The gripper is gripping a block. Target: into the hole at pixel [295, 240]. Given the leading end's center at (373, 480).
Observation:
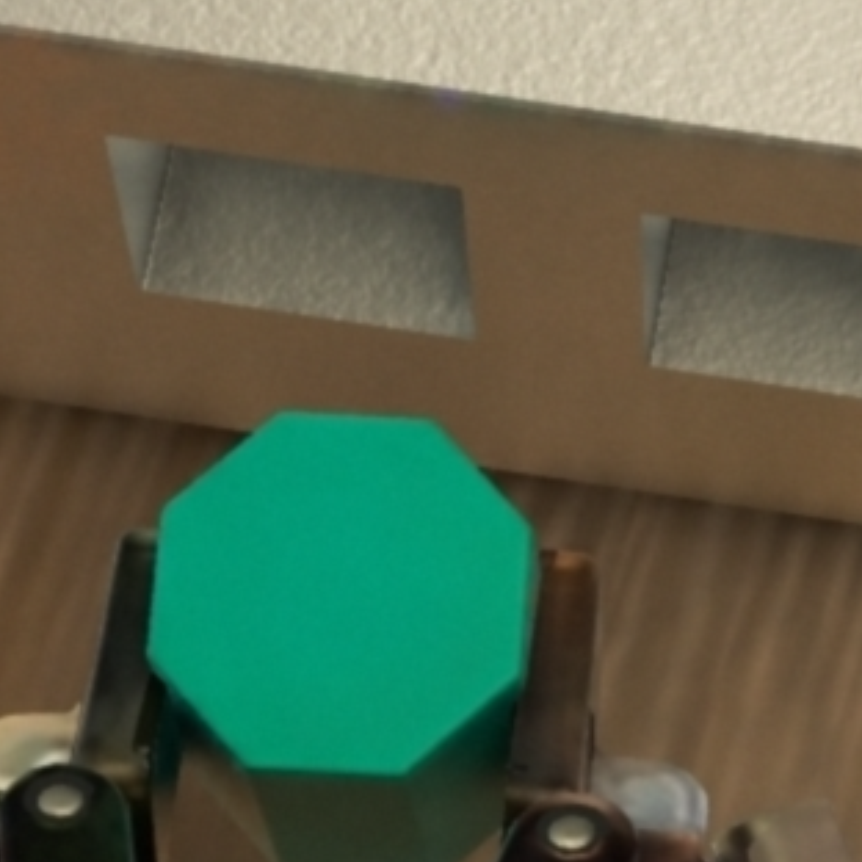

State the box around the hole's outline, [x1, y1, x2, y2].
[104, 134, 476, 340]

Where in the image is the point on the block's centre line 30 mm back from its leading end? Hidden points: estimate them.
(347, 765)

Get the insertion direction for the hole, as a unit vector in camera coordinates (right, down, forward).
[0.17, -0.90, 0.40]

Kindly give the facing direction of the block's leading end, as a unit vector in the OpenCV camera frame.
[0.08, -0.93, 0.37]

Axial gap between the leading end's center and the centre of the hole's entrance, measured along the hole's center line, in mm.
30.8 mm

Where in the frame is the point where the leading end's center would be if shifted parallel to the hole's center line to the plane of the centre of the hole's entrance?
(426, 205)

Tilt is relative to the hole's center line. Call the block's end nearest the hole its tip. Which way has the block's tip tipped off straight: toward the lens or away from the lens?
Toward the lens, by 2°.

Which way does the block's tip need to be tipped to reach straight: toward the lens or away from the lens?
Away from the lens, by 2°.

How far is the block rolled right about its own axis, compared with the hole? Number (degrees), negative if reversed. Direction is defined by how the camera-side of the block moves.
-2

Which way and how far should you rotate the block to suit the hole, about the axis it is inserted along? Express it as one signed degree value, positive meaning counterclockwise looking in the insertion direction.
-2°

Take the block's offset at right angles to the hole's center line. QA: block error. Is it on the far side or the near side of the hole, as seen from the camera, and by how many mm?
Near side, 16.3 mm

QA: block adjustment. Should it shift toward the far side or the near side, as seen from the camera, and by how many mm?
Far side, 16.3 mm

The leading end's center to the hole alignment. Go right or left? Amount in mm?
Left, 12.8 mm

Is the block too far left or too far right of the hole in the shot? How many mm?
Right, 12.8 mm

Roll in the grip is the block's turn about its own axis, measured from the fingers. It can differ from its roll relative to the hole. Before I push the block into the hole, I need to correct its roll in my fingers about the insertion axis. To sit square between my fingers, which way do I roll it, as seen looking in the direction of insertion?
Clockwise

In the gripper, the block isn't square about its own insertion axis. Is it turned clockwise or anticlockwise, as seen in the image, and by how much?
anticlockwise, 2°

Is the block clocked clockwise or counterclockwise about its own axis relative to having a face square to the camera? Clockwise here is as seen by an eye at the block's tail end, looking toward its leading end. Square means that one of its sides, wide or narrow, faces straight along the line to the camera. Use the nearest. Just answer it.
Counterclockwise

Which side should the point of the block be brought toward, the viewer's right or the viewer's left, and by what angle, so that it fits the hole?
The viewer's right, 5°

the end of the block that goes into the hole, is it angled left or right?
left

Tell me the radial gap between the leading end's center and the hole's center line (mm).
20.7 mm
